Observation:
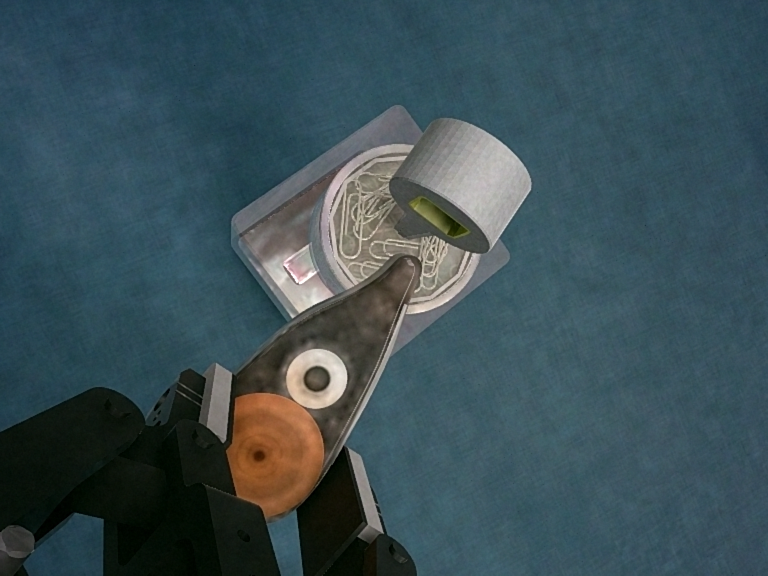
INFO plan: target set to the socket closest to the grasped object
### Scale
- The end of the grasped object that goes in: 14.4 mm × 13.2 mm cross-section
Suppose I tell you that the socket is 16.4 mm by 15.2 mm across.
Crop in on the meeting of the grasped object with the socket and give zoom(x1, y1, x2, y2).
zoom(290, 150, 560, 420)
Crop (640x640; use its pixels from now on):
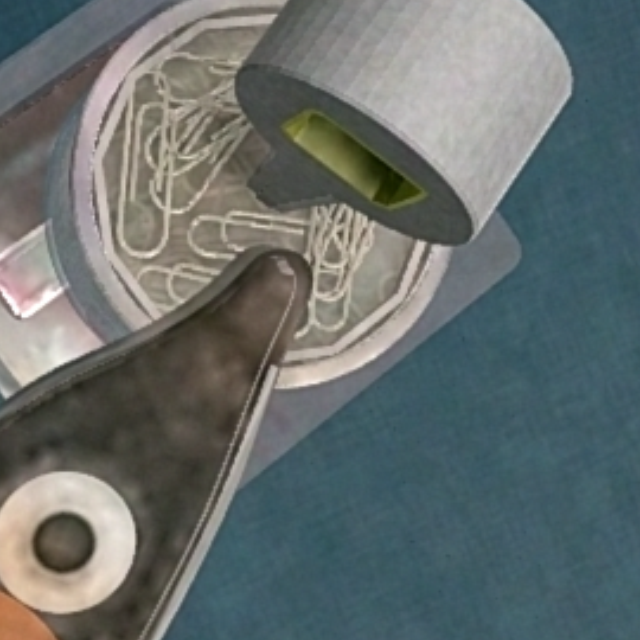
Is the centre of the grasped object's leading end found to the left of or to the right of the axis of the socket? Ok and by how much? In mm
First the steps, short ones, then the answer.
Leading end at (293, 252), socket at (351, 161)
Gap along the axis ≈ 14.1 mm
Pushed straight in, it lands at (357, 159)
Its miss has a component of 4.2 px to the right
Scale that way ≈ 8.15 px/mm
Offset = 4.2 / 8.15 = 0.5 mm
Answer: 0.5 mm right
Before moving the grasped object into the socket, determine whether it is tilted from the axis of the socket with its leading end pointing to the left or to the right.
right
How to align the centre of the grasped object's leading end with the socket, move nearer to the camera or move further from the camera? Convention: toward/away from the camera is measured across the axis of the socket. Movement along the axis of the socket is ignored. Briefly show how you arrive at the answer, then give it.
Leading end at (293, 252), socket at (351, 161)
Gap along the axis ≈ 14.1 mm
Pushed straight in, it lands at (357, 159)
Its miss has a component of 5.3 px nearer to the camera
Scale that way ≈ 2.49 px/mm
Offset = 5.3 / 2.49 = 2.1 mm
Answer: further
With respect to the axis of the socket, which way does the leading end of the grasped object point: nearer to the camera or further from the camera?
nearer
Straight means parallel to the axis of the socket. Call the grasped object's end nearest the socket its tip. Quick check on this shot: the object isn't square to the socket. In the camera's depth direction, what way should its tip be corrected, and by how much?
Away from the camera, 8°
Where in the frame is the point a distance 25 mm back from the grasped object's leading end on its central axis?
(164, 415)
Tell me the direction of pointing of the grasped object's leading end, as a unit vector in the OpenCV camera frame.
[0.62, -0.78, 0.03]
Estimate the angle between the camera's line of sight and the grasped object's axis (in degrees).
84
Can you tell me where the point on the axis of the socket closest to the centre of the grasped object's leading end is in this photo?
(287, 253)
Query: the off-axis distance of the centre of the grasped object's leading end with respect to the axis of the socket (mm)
2.2
